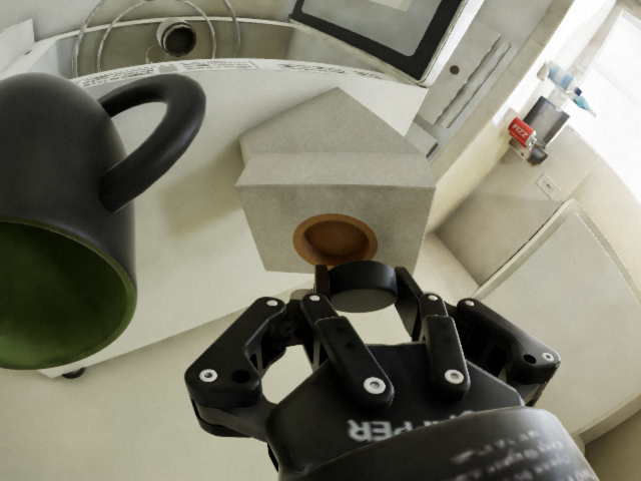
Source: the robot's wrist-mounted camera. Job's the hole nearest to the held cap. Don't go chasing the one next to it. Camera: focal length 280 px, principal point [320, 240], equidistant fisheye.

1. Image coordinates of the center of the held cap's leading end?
[359, 276]

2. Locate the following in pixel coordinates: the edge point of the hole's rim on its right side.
[369, 247]

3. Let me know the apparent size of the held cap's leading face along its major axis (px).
70 px

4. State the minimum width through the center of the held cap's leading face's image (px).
31 px

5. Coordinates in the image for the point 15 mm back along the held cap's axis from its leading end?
[361, 299]

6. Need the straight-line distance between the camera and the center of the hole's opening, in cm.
17.7 cm

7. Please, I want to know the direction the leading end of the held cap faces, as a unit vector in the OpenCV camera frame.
[0.02, -0.84, 0.55]

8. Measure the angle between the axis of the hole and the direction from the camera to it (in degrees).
49 degrees

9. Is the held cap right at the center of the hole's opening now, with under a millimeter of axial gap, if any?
No

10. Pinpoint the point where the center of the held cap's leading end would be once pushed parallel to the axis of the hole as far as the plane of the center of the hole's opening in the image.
[360, 253]

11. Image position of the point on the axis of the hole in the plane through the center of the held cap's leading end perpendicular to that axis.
[332, 267]

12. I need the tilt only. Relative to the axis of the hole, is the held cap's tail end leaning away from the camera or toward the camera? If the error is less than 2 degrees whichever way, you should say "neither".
Away

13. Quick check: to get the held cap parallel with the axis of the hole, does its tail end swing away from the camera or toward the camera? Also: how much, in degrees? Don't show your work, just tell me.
Toward, 10 degrees

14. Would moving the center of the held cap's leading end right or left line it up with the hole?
Left

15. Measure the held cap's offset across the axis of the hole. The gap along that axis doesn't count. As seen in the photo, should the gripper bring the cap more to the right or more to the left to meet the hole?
It should bring it more to the left.

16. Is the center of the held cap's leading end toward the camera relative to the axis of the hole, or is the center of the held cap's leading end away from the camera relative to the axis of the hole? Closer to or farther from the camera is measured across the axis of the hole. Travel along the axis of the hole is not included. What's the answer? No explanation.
Away

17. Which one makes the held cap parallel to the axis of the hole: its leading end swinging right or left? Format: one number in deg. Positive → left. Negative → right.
-6
